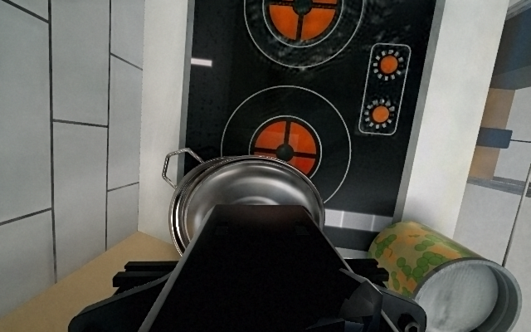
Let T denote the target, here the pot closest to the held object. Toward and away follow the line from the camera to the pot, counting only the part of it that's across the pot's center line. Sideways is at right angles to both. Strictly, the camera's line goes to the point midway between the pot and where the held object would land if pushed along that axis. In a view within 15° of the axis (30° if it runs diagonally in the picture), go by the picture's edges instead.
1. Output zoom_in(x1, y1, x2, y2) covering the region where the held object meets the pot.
zoom_in(120, 2, 450, 332)
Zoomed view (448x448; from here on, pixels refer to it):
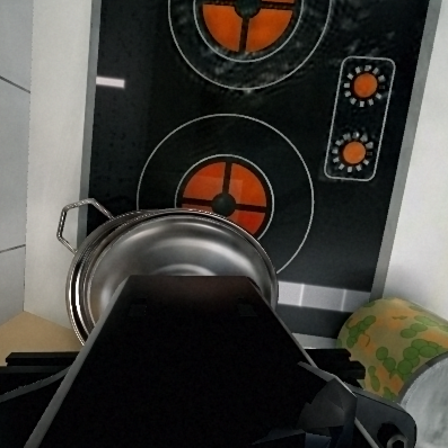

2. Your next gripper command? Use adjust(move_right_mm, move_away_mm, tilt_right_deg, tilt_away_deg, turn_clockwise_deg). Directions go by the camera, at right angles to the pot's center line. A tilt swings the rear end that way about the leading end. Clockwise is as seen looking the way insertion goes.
adjust(-12.2, 14.8, -12, -9, 0)
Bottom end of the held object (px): [182, 300]
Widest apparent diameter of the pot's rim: 174 px
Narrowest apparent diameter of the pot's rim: 162 px
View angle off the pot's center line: 26 degrees
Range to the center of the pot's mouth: 16.1 cm
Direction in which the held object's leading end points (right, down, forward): [-0.05, -0.33, 0.94]
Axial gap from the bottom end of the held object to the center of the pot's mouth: 17 mm
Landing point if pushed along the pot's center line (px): [186, 287]
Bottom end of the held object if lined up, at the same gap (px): [146, 316]
